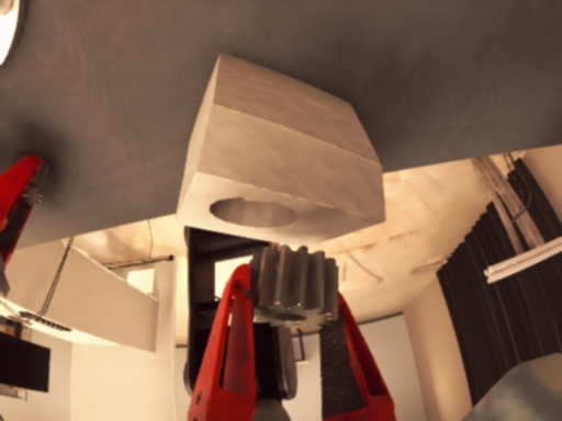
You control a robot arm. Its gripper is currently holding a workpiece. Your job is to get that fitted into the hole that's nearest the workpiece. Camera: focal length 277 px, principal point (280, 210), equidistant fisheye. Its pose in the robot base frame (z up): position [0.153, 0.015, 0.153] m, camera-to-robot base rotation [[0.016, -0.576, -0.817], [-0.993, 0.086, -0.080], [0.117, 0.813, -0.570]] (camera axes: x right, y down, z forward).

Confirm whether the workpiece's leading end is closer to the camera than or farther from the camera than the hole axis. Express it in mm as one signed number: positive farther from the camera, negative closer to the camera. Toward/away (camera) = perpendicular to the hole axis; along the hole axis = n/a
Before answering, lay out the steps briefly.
Leading end at (294, 266), hole at (253, 215)
Gap along the axis ≈ 22.4 mm
Pushed straight in, it lands at (296, 221)
Its miss has a component of 3.0 px farther from the camera
Scale that way ≈ 0.64 px/mm
Offset = 3.0 / 0.64 = 4.7 mm
So: 4.7
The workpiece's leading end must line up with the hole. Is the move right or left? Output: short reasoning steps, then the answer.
Leading end at (294, 266), hole at (253, 215)
Gap along the axis ≈ 22.4 mm
Pushed straight in, it lands at (296, 221)
Its miss has a component of 43.3 px right
Scale that way ≈ 2.06 px/mm
Offset = 43.3 / 2.06 = 21.0 mm
So: Left
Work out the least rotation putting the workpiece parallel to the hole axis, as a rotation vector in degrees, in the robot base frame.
[2, -16, 4]
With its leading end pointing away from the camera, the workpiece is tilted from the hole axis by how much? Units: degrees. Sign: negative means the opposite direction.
17
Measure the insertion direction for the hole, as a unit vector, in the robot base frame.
[0.27, -0.17, -0.95]
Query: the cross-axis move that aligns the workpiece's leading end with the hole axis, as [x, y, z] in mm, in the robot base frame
[5.4, 20.7, -2.2]
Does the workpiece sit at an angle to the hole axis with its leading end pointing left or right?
Right
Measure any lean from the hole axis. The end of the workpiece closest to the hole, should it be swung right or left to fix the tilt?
It should be swung left.
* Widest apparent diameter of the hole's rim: 89 px
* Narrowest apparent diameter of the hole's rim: 29 px
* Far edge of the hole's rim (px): (255, 227)
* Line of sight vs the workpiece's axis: 65°
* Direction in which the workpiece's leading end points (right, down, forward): [0.10, -0.80, 0.59]
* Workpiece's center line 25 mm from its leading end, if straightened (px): (291, 318)
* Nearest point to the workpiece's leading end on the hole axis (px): (248, 261)
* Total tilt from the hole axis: 17°
